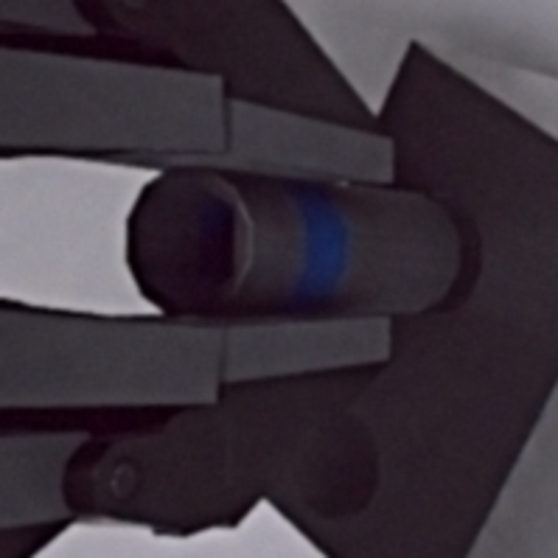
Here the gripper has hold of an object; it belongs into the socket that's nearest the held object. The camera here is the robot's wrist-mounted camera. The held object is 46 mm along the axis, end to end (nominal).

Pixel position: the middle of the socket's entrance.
(434, 254)
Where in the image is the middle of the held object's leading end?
(408, 252)
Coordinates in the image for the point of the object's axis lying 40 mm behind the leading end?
(222, 243)
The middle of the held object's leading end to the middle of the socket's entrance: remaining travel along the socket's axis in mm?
3.2 mm
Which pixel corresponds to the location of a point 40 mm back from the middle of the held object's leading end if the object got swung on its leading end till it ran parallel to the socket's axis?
(184, 244)
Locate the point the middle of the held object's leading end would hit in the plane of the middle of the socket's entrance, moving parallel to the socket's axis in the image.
(422, 253)
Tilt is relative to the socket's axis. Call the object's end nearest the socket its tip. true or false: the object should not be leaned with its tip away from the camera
true
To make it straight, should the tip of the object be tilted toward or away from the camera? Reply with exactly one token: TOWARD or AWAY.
TOWARD
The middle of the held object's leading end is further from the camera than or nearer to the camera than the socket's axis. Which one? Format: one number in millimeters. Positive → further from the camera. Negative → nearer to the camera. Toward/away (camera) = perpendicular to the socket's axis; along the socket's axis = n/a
+2.5
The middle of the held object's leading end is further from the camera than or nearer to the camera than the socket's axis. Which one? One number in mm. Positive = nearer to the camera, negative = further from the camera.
-2.5
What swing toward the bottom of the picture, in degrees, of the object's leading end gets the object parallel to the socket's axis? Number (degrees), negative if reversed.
0
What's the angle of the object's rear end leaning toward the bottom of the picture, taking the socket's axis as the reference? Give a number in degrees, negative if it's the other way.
0
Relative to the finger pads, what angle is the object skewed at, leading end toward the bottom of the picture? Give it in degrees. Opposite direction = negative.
0
